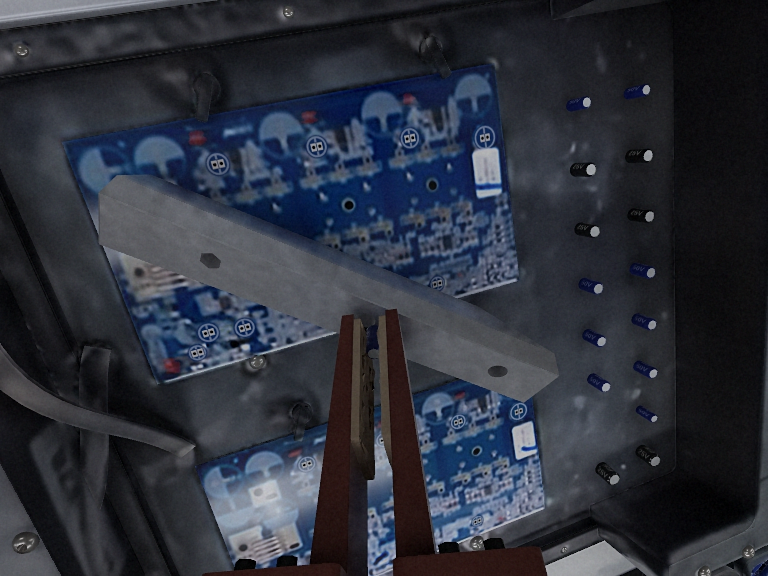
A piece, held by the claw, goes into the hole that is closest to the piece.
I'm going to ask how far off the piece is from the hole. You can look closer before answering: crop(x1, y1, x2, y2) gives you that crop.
crop(350, 270, 450, 370)
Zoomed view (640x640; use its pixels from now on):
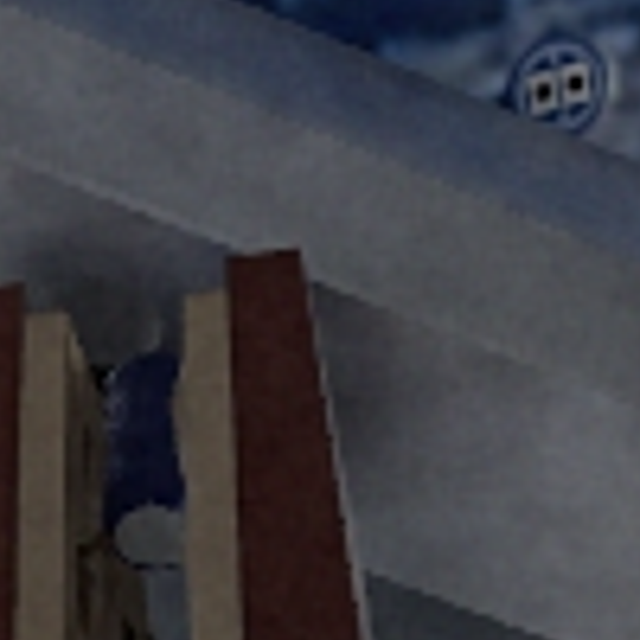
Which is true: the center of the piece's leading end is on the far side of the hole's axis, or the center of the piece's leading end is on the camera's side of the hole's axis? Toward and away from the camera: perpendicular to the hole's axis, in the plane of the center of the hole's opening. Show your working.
Leading end at (157, 384), hole at (95, 322)
Gap along the axis ≈ 2.2 mm
Pushed straight in, it lands at (162, 350)
Its miss has a component of 16.8 px away from the camera
Scale that way ≈ 13.59 px/mm
Offset = 16.8 / 13.59 = 1.2 mm
So: far side
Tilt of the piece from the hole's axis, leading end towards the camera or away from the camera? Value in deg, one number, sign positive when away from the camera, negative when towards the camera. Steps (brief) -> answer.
Leading end at (157, 384)
10 mm back along its center line: (155, 523)
If it were straight, that would be at (131, 547)
The difference has a component of 23.8 px towards the camera
At about 13.49 px/mm, that's 23.8 / 13.49 = 1.8 mm
Its back end leans asin(1.8 / 10) = 10° that way, so its leading end points away from the camera
So: 10
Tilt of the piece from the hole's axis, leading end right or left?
left
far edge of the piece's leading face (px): (151, 423)
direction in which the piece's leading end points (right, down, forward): [-0.01, -0.56, 0.83]
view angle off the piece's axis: 39 degrees
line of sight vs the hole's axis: 48 degrees
